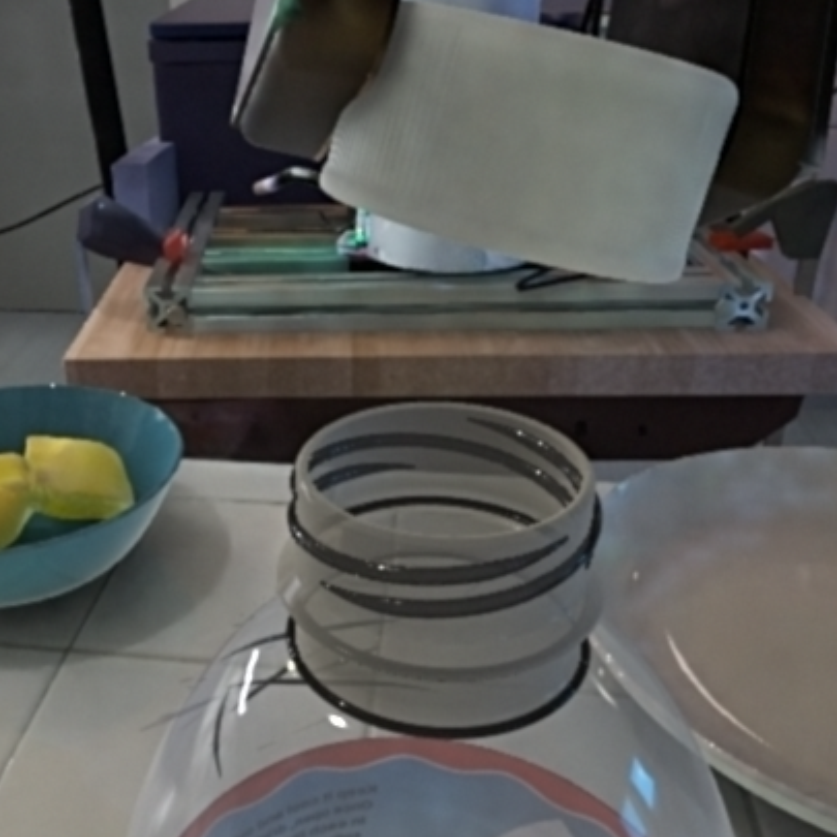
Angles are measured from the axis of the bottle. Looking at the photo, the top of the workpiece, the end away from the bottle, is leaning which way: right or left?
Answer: right
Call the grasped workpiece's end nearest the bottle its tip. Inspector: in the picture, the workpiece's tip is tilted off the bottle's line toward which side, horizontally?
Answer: Left
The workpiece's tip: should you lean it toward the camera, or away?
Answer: away
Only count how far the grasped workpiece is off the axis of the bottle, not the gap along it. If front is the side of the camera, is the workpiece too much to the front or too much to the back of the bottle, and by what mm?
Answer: Too much to the front, 1 mm.
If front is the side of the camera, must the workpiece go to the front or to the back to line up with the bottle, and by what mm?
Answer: To the back, 1 mm.
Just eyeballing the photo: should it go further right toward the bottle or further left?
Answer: It should go further left.
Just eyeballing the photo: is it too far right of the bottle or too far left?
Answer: It's too far right.
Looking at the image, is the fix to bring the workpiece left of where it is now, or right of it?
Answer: The fix is to bring it left.
